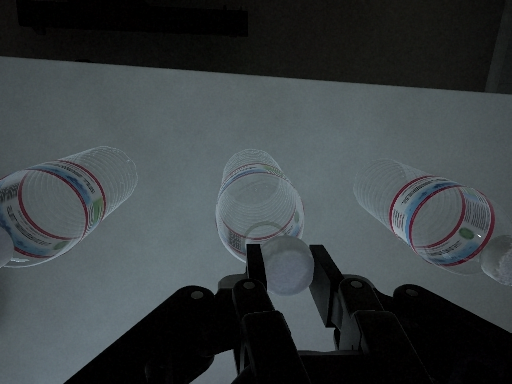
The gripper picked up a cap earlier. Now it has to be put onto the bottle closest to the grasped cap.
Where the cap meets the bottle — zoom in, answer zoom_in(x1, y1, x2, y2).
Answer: zoom_in(220, 200, 340, 320)
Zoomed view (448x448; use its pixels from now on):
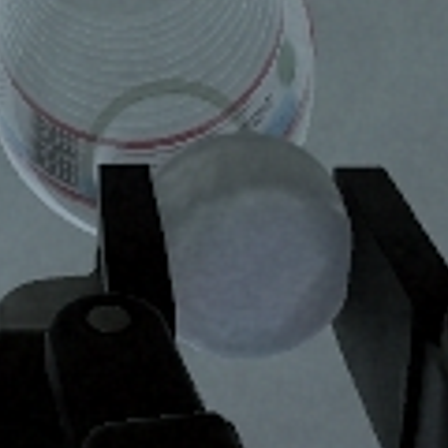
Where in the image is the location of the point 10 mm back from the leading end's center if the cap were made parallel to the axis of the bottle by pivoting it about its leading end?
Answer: (250, 262)
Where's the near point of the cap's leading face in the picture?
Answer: (216, 133)
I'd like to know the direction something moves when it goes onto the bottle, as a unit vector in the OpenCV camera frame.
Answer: [-0.06, -0.27, 0.96]
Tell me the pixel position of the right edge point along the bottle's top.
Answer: (251, 175)
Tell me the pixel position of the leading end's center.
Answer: (239, 225)
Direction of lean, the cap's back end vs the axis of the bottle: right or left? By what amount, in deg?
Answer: left, 0.9°
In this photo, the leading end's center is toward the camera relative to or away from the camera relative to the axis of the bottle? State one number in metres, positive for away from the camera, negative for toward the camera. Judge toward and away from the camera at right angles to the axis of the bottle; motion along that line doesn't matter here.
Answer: -0.0006
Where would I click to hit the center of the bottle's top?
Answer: (176, 194)
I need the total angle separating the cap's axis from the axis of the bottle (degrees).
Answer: 2.2°
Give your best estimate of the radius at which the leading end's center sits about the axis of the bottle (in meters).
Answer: 0.0074 m
